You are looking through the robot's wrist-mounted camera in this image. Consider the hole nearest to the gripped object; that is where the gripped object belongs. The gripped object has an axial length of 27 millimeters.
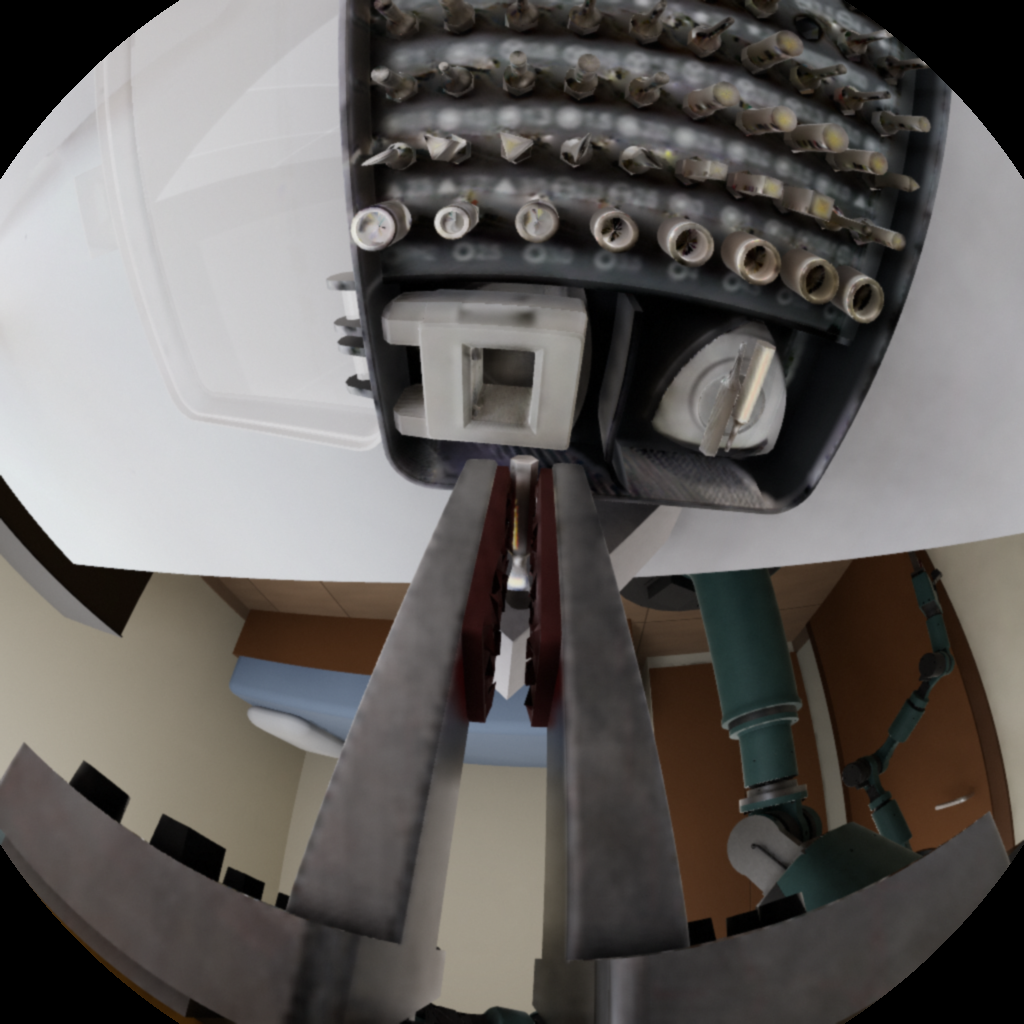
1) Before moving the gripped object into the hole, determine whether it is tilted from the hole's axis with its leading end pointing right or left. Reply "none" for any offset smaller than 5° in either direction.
none
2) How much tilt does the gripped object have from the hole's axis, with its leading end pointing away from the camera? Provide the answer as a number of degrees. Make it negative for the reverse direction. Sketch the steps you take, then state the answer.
Leading end at (518, 589)
20 mm back along its center line: (522, 498)
If it were straight, that would be at (524, 521)
The difference has a component of 27.1 px away from the camera
At about 4.36 px/mm, that's 27.1 / 4.36 = 6.2 mm
Its back end leans asin(6.2 / 20) = 18° that way, so its leading end points toward the camera
Final answer: -18
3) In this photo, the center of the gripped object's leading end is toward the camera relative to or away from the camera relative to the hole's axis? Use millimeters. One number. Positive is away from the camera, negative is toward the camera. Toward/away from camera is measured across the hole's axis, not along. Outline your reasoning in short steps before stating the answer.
Leading end at (518, 589), hole at (520, 596)
Gap along the axis ≈ 3.1 mm
Pushed straight in, it lands at (517, 597)
Its miss has a component of 1.9 px toward the camera
Scale that way ≈ 4.16 px/mm
Offset = 1.9 / 4.16 = 0.5 mm
Final answer: -0.5
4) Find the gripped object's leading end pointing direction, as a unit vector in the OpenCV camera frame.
[-0.03, 0.88, 0.48]
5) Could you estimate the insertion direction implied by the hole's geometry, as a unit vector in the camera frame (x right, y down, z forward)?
[-0.04, 0.69, 0.73]
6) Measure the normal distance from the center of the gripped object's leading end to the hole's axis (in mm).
0.7 mm
